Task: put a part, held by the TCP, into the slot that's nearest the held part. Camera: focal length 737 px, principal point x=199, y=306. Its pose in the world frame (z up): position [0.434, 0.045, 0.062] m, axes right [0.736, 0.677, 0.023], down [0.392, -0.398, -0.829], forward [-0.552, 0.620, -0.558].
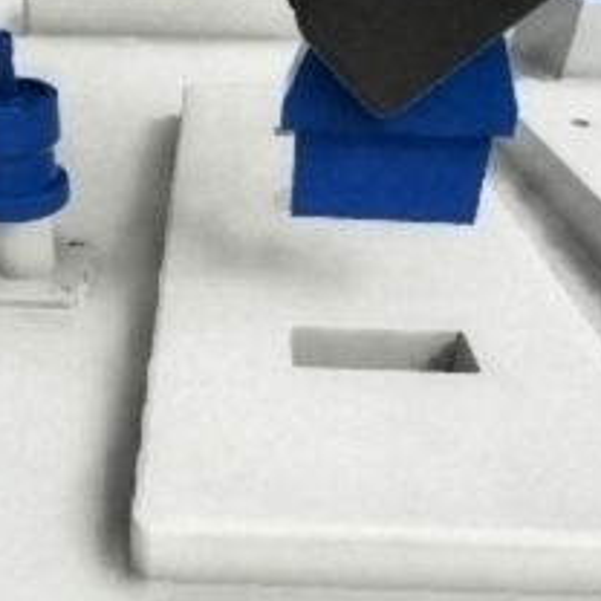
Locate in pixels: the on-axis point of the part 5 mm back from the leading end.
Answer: x=385, y=160
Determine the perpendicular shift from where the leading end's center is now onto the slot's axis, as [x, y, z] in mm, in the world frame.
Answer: [4.8, -3.5, 0.0]
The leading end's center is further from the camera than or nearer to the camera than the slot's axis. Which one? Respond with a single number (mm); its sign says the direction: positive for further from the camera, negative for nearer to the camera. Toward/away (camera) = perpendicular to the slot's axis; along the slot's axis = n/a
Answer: 5.2
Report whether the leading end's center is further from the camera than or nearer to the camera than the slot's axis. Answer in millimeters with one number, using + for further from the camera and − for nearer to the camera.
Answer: 5.2
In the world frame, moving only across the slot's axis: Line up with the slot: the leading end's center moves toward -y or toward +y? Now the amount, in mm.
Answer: -y, 3.5 mm
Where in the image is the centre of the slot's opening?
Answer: x=380, y=347
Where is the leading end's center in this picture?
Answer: x=379, y=206
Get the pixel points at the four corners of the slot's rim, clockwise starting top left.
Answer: x=286, y=324, x=462, y=329, x=482, y=372, x=292, y=366
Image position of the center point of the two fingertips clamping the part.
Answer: x=329, y=52
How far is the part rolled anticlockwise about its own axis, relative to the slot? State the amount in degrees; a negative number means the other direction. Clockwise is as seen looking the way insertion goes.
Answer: -6.9
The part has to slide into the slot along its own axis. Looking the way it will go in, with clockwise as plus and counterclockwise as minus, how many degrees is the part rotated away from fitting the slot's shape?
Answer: +6.9°
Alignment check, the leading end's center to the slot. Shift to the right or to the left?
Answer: Right
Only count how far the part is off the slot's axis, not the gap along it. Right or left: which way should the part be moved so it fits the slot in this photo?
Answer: right
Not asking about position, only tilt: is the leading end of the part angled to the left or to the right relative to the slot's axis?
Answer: Right
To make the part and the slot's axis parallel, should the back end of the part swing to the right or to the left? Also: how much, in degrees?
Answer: Right, 2.2 degrees
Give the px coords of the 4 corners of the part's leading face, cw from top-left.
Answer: x=292, y=189, x=464, y=196, x=474, y=225, x=290, y=216
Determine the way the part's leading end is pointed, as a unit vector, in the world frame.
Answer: [0.03, 0.03, -1.00]
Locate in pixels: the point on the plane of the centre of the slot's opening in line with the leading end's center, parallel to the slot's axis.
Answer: x=359, y=316
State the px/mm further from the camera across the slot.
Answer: 5.4
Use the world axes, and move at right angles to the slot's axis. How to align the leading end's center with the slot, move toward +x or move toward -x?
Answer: +x
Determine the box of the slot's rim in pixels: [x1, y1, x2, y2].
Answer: [286, 324, 482, 372]
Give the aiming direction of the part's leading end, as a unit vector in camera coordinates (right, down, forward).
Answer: [0.02, 0.83, 0.56]
